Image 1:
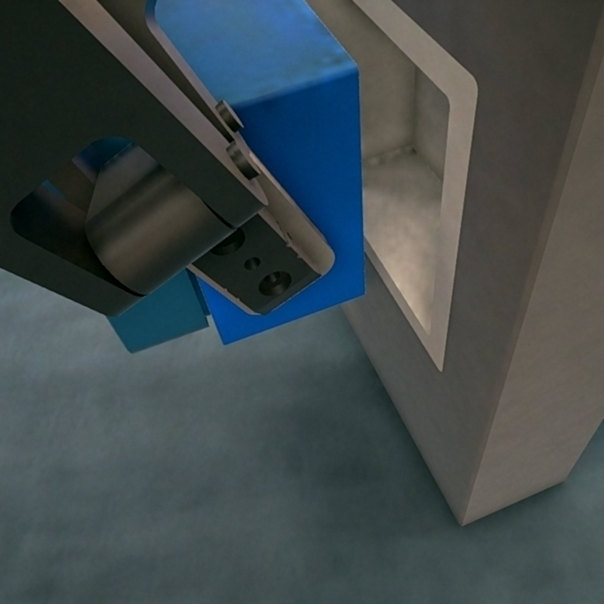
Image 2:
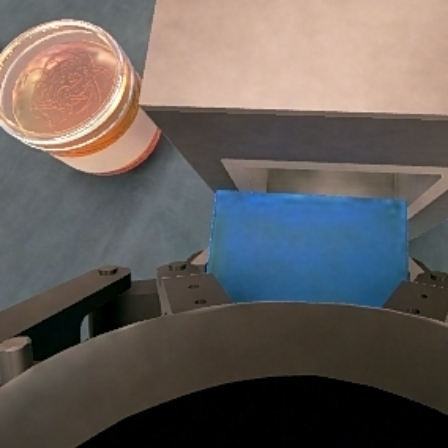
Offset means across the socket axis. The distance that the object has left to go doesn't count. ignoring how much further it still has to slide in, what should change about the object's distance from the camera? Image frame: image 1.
make it closer
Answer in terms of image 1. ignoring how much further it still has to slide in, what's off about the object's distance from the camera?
it's too far
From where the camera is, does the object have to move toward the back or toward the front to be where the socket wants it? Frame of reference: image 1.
front
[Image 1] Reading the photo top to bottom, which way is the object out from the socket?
Toward the top
